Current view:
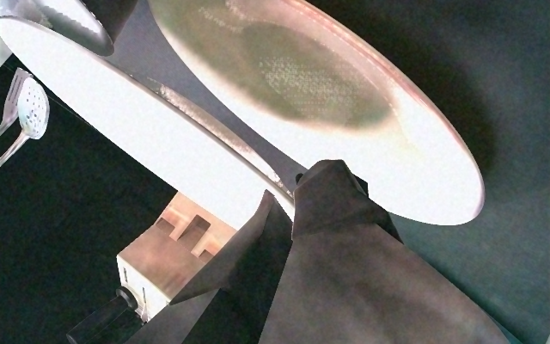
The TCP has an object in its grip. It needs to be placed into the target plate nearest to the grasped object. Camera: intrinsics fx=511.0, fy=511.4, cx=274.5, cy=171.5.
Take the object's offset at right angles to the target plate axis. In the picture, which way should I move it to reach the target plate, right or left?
right

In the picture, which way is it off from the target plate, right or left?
left

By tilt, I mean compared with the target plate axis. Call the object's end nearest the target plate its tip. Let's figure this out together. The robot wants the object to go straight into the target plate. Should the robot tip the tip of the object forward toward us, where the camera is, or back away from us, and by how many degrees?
Forward toward us, 3 degrees.

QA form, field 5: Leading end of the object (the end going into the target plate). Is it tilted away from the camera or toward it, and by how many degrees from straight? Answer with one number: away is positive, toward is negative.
3°

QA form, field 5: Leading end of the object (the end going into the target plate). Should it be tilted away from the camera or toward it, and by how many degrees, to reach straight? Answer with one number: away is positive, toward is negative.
-3°
